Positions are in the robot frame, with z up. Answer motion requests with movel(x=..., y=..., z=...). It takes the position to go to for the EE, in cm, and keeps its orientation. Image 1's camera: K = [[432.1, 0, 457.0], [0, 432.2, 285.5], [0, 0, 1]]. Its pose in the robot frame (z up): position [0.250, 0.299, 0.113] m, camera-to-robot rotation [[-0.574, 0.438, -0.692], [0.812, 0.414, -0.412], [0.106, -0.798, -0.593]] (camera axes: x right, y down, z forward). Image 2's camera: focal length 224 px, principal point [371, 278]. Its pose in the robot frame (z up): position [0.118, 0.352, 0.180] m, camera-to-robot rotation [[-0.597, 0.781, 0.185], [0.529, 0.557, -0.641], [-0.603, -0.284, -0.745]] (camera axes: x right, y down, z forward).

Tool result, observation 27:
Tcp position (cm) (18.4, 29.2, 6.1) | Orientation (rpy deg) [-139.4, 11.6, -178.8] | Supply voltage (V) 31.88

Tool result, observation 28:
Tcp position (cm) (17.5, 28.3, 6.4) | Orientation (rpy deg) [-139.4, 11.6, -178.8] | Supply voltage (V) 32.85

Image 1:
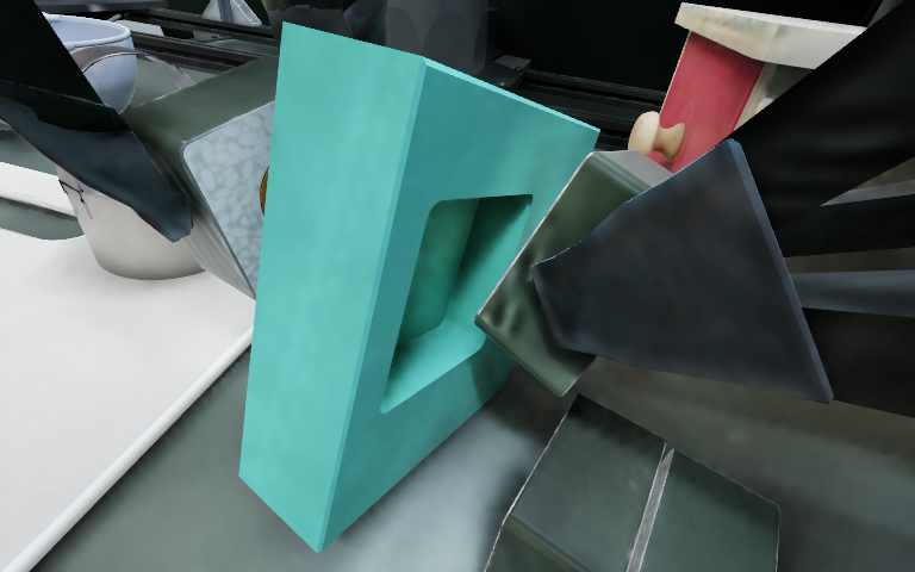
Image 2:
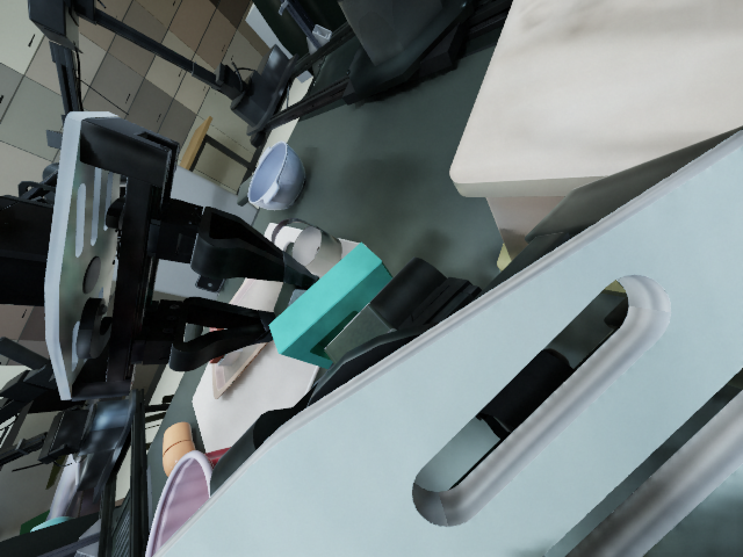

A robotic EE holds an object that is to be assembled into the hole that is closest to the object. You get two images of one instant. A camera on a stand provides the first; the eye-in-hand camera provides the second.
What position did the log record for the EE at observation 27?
(18.4, 29.2, 6.1)
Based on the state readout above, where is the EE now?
(17.5, 28.3, 6.4)
